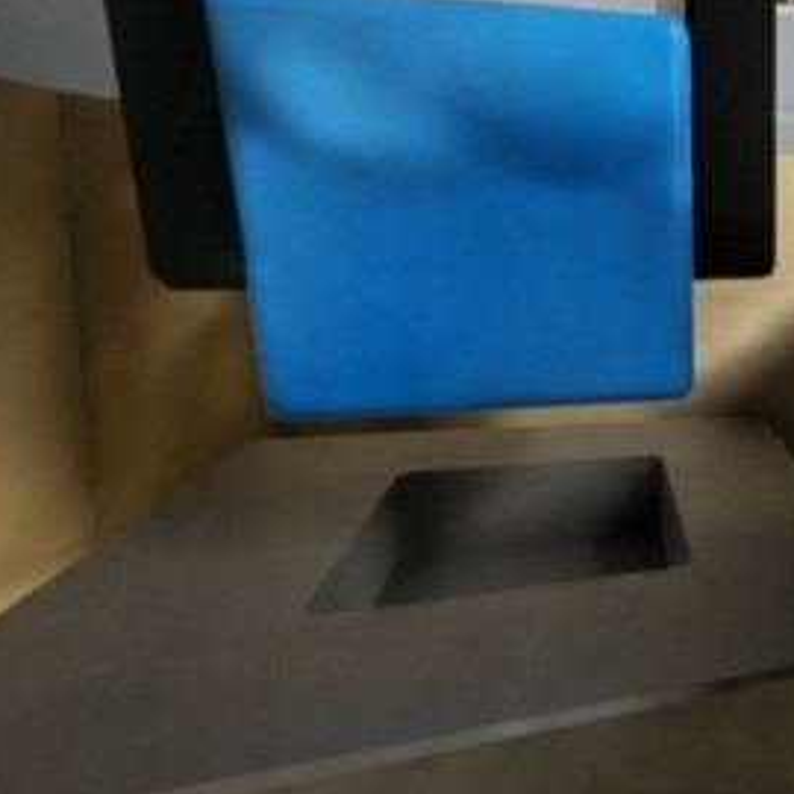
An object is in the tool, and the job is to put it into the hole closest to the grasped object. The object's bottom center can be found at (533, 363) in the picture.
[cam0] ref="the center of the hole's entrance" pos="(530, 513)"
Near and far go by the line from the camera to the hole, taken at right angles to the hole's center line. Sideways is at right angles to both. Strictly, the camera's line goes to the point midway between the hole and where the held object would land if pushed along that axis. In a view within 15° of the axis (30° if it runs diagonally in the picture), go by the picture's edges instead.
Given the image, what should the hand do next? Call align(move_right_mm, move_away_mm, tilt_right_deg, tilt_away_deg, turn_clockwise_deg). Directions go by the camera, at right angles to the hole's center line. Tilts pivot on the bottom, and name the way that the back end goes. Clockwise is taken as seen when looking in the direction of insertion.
align(-0.2, 5.3, 4, 2, -7)

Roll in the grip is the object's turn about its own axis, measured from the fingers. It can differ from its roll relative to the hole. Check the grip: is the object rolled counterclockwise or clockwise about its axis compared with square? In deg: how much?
Clockwise, 7°

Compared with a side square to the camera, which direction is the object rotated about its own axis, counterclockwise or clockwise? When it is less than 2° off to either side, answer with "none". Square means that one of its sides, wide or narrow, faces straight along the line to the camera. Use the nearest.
Clockwise
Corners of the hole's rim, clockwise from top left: (399, 472), (661, 454), (694, 565), (296, 618)
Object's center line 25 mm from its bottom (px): (515, 89)
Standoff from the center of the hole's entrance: 17.6 mm
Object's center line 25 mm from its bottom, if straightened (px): (536, 93)
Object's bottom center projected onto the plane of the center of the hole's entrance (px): (532, 536)
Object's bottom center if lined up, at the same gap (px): (531, 351)
